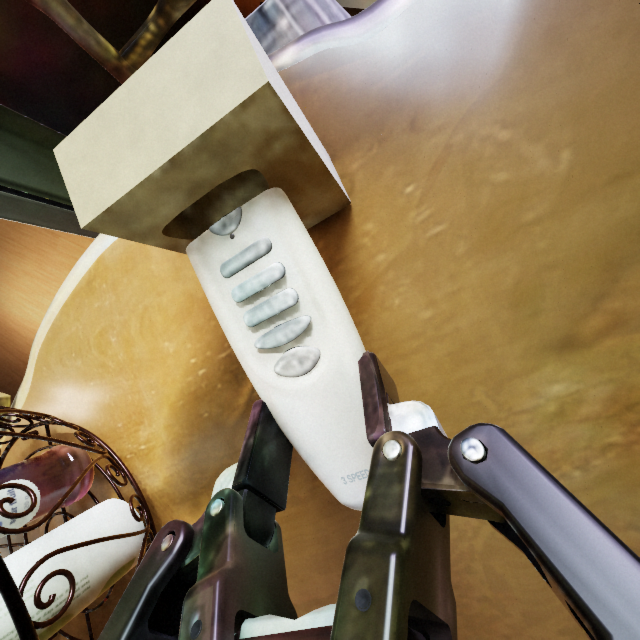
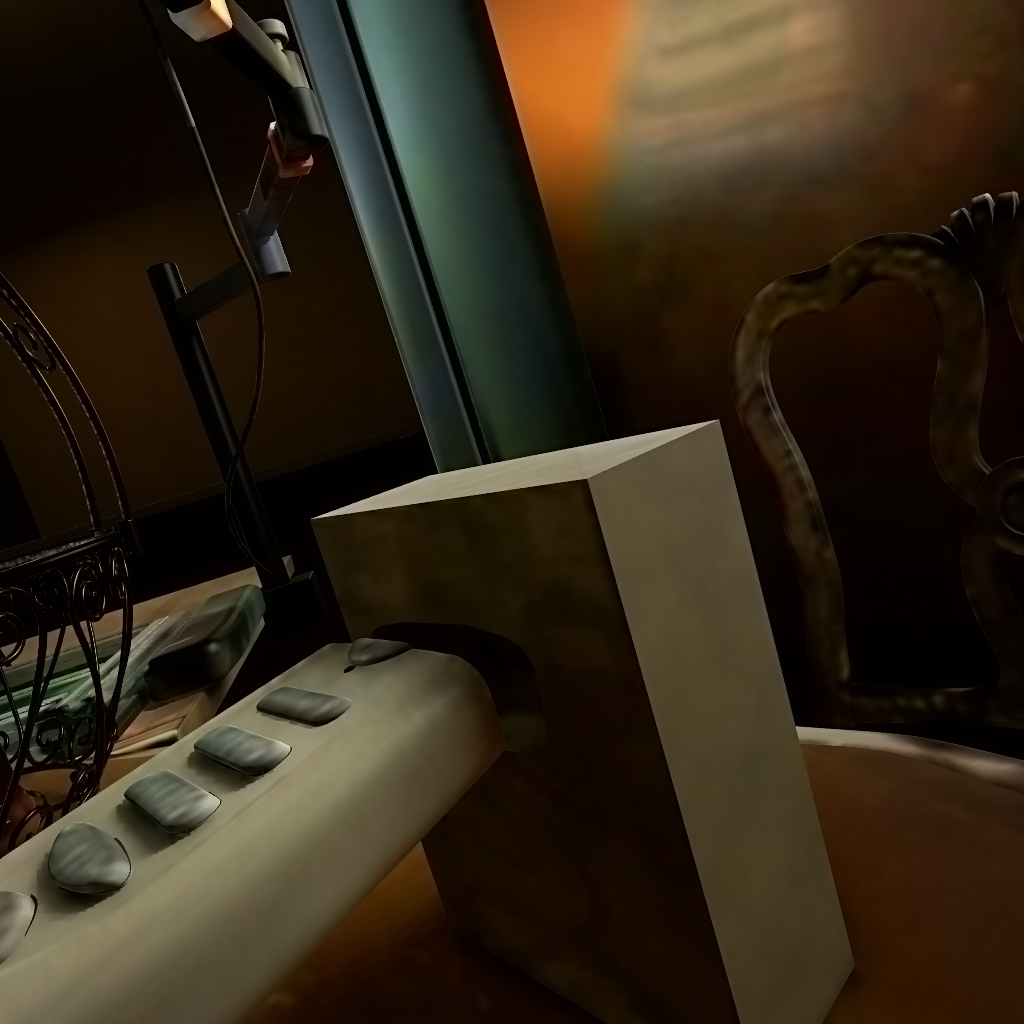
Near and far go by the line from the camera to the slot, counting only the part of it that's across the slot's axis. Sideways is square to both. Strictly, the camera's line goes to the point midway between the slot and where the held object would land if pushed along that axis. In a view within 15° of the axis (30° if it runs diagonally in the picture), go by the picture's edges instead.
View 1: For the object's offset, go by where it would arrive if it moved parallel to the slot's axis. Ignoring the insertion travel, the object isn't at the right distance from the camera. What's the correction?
Move it farther from the camera.
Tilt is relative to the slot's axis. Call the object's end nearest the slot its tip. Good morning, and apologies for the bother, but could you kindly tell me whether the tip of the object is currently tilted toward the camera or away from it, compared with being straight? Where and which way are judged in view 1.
Toward
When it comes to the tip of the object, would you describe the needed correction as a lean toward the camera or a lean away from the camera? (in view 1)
Away
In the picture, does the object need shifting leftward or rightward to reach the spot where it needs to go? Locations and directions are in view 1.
It needs shifting leftward.
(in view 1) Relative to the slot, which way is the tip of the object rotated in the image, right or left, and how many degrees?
Left, 4.8 degrees
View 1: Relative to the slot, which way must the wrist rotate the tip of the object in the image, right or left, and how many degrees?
Right, 4.8 degrees
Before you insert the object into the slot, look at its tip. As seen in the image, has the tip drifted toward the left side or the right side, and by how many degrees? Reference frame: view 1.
The left side, 4.8 degrees
